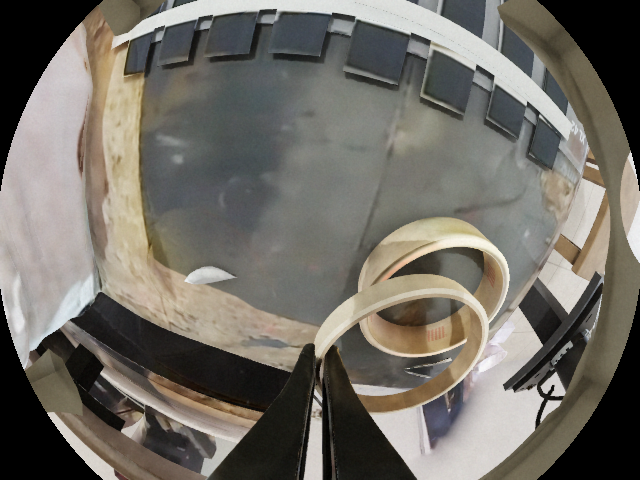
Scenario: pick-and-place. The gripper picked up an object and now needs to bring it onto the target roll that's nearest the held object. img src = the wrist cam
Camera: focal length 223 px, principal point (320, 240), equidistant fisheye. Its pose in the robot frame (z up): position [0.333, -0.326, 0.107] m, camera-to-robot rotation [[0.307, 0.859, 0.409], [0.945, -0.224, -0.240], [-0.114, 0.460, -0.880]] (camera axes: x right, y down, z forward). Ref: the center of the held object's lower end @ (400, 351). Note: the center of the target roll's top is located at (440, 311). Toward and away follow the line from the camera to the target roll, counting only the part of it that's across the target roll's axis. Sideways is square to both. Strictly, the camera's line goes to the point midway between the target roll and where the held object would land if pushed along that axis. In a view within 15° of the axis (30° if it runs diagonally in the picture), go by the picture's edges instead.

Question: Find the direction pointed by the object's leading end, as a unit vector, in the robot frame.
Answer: [0.15, -0.14, -0.98]
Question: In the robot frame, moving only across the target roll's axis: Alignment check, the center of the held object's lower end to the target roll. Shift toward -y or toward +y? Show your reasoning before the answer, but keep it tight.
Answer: Move to the right ≈ 25.5 mm, along [-0.15, 0.99, 0.00]
Move further from the camera ≈ 2.1 mm, along [0.99, 0.15, 0.00]
y: 25.5 × 0.99 + 2.1 × 0.15 = 25.6 mm
Final answer: +y
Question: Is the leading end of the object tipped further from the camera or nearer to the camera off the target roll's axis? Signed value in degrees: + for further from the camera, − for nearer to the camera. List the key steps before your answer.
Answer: Leading end at (400, 351)
10 mm back along its center line: (406, 366)
If it were straight, that would be at (403, 368)
The difference has a component of 1.2 px nearer to the camera
At about 0.98 px/mm, that's 1.2 / 0.98 = 1.2 mm
Its back end leans asin(1.2 / 10) = 7° that way, so its leading end points further from the camera
Final answer: 7
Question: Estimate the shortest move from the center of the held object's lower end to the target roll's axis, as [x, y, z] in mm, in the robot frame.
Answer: [-1.8, 25.5, 0.0]
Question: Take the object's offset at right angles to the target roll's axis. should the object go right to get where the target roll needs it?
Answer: yes
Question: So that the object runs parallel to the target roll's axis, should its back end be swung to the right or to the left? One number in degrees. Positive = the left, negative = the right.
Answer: 9
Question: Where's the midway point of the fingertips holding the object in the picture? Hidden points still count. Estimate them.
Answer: (320, 352)
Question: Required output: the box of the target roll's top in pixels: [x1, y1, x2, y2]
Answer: [358, 238, 508, 358]
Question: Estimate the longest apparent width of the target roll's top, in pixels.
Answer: 161
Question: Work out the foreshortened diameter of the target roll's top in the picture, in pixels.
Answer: 105
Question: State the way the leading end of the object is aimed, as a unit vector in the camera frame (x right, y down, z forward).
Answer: [0.03, -0.29, 0.96]
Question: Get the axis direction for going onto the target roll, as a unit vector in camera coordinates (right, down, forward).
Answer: [0.11, -0.46, 0.88]
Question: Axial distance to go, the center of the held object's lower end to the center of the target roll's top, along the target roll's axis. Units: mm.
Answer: 18.6 mm
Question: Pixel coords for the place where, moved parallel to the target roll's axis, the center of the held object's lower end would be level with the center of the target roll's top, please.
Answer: (396, 324)
